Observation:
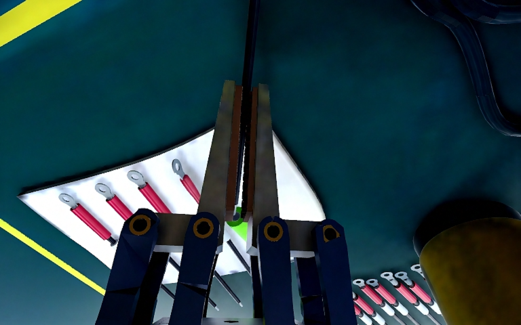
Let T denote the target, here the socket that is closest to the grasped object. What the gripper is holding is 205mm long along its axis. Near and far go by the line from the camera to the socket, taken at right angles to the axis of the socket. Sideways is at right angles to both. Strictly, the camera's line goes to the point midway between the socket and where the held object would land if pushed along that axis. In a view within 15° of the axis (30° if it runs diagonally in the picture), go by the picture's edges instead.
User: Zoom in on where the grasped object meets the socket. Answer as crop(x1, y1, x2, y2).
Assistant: crop(180, 160, 280, 260)
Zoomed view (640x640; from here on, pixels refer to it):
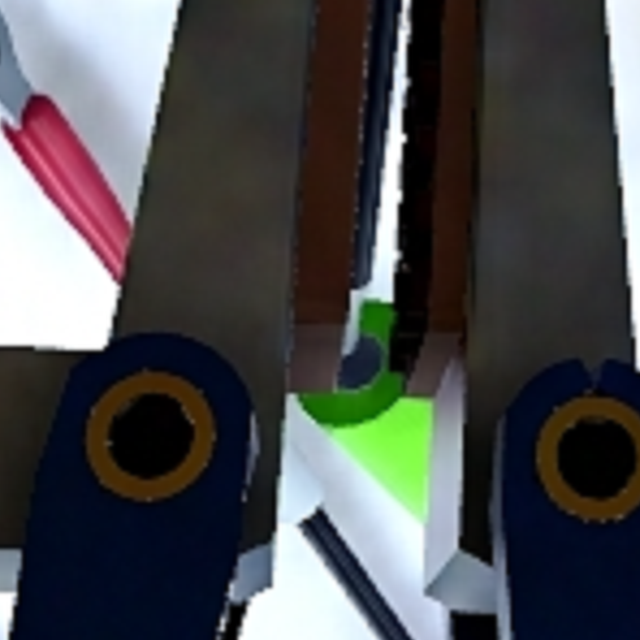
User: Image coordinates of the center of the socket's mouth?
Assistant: (355,361)
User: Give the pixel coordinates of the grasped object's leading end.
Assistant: (343,346)
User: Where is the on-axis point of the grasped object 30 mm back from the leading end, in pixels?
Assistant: (367,110)
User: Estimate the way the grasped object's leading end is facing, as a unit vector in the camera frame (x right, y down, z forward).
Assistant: [-0.13, 0.78, 0.61]
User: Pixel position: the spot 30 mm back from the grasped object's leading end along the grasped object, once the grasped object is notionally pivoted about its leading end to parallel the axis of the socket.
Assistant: (198,189)
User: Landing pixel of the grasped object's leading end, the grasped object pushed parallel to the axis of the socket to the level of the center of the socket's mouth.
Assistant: (356,360)
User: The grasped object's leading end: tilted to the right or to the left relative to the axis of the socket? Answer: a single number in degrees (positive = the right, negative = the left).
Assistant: -29
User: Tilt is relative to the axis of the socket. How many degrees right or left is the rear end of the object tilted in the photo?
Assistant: 29° right.
